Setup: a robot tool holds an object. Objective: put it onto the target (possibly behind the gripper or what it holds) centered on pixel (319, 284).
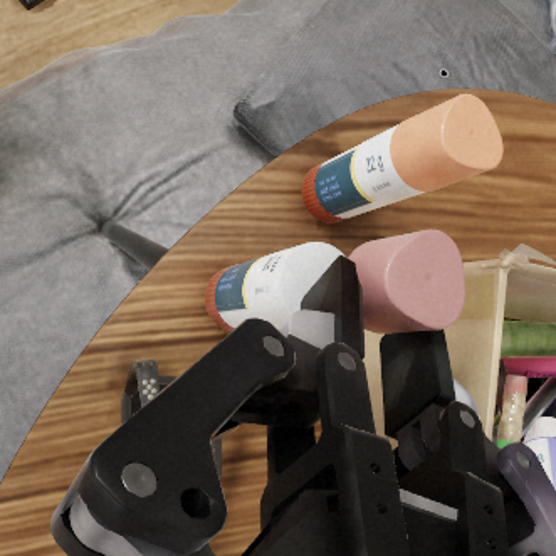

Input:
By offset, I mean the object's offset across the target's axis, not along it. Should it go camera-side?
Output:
Yes.
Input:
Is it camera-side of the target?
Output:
No.
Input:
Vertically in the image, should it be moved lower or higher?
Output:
Higher
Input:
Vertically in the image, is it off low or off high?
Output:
Low
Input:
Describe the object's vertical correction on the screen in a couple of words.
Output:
Move it up
